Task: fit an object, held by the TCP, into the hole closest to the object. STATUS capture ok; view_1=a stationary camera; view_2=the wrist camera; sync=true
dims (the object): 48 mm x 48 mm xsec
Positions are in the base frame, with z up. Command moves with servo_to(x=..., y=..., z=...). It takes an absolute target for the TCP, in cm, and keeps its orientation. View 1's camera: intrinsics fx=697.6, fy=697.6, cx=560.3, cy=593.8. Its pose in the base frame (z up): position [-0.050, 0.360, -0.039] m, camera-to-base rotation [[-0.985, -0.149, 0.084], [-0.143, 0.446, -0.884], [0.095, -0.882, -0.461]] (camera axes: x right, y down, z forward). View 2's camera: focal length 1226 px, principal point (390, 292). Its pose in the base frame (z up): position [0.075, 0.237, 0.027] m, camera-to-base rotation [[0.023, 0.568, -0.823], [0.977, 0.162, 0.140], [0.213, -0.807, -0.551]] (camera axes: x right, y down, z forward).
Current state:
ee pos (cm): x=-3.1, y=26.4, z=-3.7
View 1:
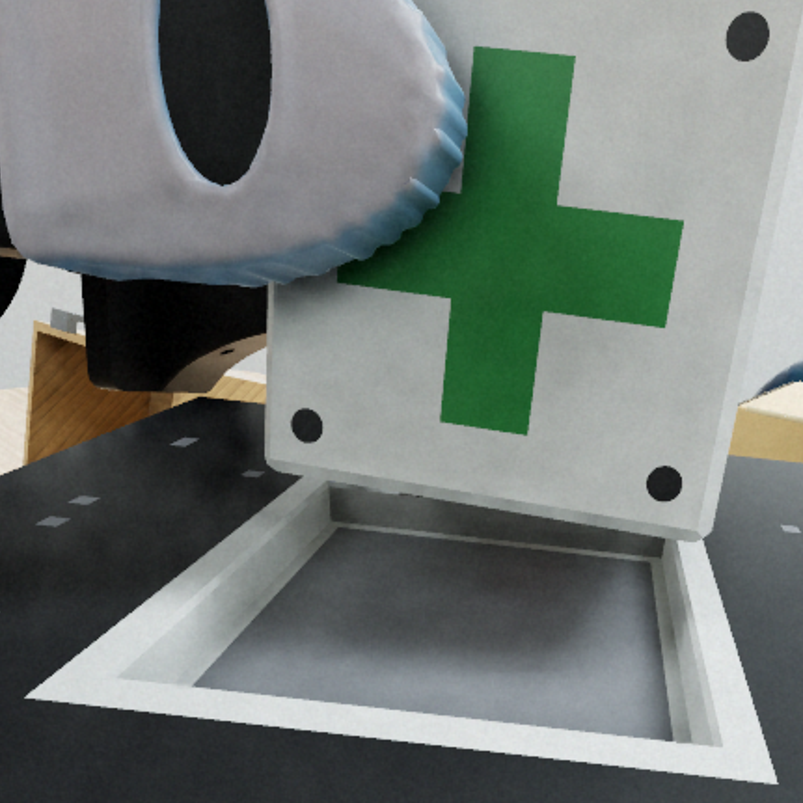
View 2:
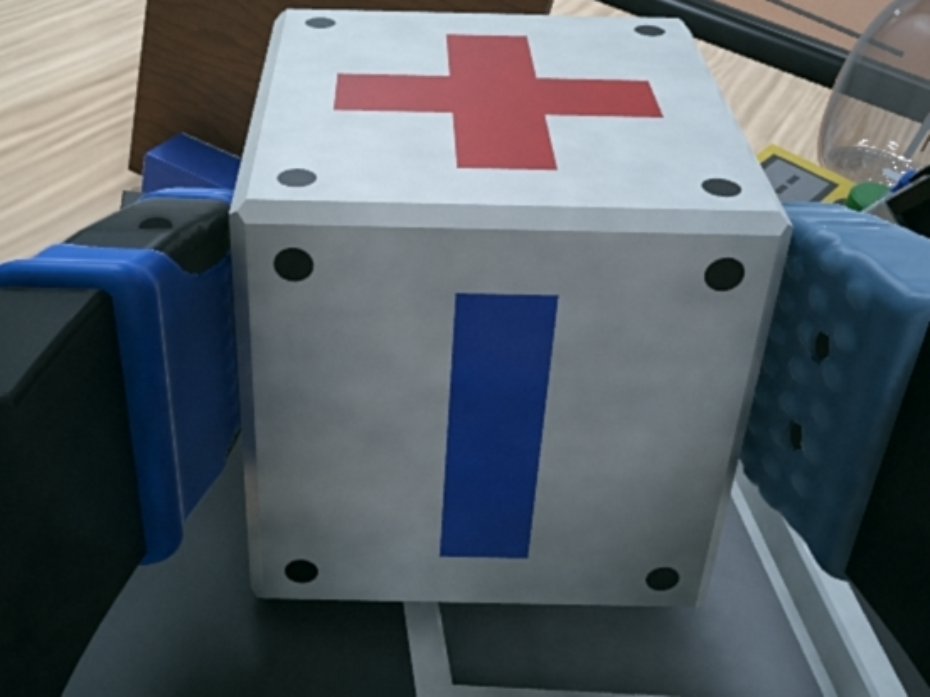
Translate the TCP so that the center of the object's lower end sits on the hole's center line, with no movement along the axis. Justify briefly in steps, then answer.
Now at x=-3.1, y=26.4, z=-3.7
Move by x=0.2, y=2.0, z=0.0
x: -3.1 + 0.2 = -2.9
y: 26.4 + 2.0 = 28.4
z: -3.7 + 0.0 = -3.7
Answer: servo_to(x=-2.9, y=28.4, z=-3.7)
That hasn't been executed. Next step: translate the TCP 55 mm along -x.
servo_to(x=-8.6, y=26.4, z=-3.7)
